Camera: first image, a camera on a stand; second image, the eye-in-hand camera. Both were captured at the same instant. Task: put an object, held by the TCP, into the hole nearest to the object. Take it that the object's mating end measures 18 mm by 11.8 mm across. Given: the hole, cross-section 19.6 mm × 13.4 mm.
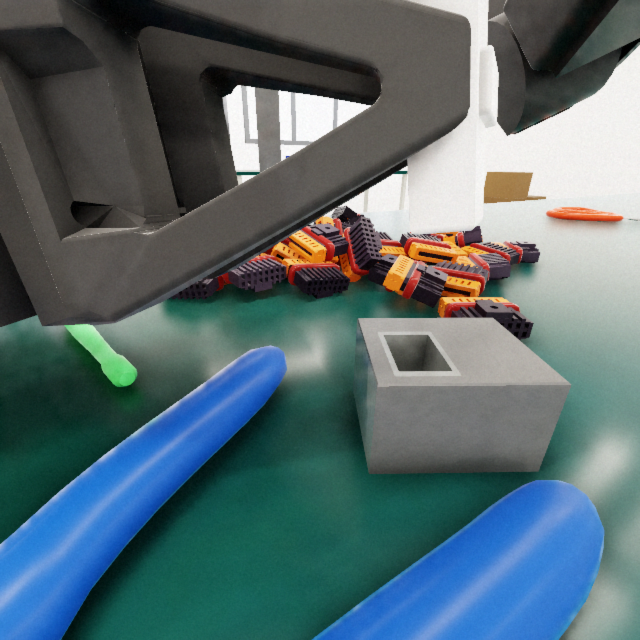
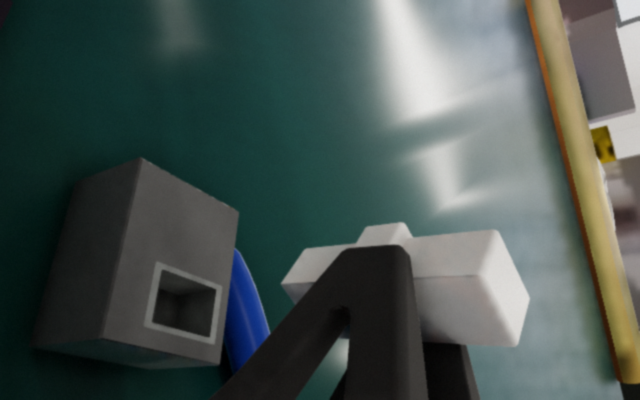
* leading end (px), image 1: [448, 228]
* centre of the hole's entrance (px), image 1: [414, 351]
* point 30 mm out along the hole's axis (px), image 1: [430, 240]
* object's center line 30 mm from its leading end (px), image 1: [447, 61]
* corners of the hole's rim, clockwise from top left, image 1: [383, 334], [428, 334], [452, 371], [398, 371]
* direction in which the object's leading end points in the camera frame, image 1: [0.12, 0.94, 0.31]
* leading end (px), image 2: [310, 293]
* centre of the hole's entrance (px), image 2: [186, 304]
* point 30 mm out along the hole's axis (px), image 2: [277, 291]
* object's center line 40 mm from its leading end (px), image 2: [467, 289]
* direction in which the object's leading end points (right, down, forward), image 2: [-0.75, 0.14, 0.65]
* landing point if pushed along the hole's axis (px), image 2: [206, 307]
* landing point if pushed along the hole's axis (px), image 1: [426, 365]
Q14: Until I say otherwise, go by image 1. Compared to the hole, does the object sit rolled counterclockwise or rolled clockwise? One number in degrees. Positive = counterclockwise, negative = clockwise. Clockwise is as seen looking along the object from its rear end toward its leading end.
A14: -30
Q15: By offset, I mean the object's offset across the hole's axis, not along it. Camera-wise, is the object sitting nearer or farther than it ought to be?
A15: nearer
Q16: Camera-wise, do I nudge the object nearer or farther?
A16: farther
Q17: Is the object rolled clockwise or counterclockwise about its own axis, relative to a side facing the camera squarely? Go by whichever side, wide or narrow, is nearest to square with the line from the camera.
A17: clockwise
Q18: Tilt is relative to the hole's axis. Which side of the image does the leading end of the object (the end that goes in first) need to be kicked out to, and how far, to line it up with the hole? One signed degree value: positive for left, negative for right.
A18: 9°
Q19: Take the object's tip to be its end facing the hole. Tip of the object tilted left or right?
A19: Right
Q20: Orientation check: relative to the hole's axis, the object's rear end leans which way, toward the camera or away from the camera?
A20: away
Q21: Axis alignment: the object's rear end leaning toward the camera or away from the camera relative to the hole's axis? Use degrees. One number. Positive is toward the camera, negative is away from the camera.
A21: -4
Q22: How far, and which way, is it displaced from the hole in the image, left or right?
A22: 3.4 mm right
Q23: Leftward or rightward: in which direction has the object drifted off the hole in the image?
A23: Rightward
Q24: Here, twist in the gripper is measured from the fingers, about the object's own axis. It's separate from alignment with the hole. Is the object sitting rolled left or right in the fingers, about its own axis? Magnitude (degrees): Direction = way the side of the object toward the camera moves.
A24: left, 16°
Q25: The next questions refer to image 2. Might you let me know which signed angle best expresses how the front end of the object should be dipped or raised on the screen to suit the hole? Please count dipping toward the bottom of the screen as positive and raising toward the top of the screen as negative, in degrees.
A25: +5°
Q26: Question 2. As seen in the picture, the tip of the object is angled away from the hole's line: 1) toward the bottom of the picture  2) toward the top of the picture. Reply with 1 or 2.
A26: 2
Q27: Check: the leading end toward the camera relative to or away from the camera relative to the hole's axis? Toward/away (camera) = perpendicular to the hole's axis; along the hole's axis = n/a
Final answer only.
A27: away
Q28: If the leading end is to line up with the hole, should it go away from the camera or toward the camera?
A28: toward
